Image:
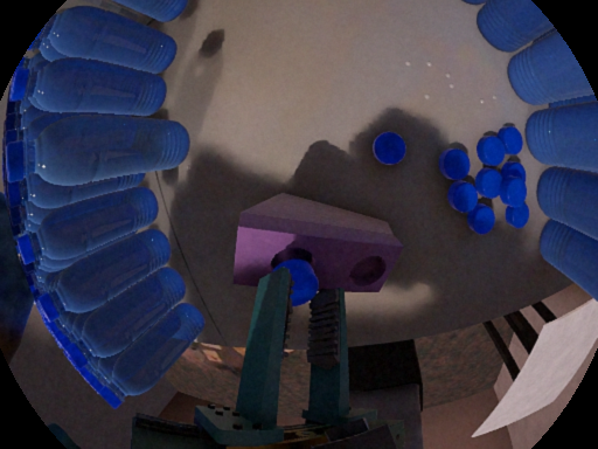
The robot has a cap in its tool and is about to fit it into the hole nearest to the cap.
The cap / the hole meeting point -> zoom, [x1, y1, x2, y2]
[240, 200, 360, 320]
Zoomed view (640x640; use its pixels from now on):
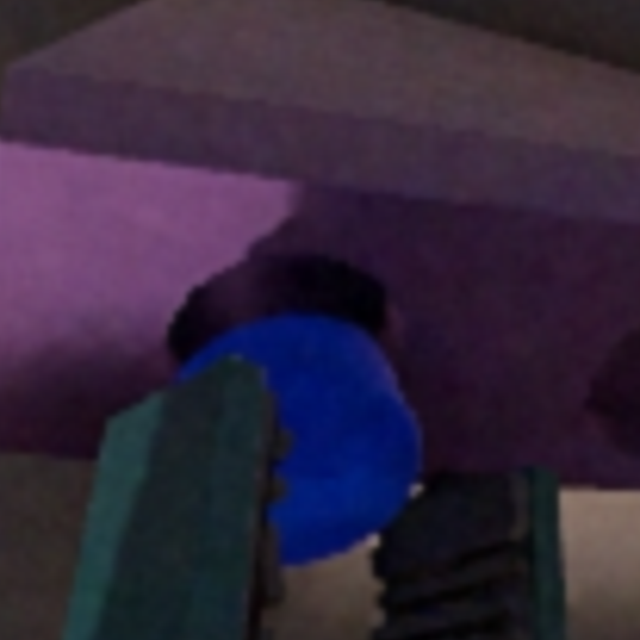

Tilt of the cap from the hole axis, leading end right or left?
left

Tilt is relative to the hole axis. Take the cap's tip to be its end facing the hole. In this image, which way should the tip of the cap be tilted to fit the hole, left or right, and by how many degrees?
Right, 8 degrees

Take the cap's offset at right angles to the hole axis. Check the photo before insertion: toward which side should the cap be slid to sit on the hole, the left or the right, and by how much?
The right, 1.8 mm

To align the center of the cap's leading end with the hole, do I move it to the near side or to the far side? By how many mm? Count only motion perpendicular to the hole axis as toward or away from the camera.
near side, 4.0 mm

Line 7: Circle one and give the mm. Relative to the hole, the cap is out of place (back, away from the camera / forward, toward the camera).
Back, away from the camera, 4.0 mm
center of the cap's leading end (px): [278, 411]
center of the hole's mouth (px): [283, 352]
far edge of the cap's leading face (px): [294, 492]
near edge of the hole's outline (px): [266, 255]
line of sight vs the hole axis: 40 degrees
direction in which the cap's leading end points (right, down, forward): [-0.27, -0.45, 0.85]
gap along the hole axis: 6.2 mm
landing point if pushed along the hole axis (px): [273, 378]
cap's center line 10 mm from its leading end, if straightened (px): [289, 469]
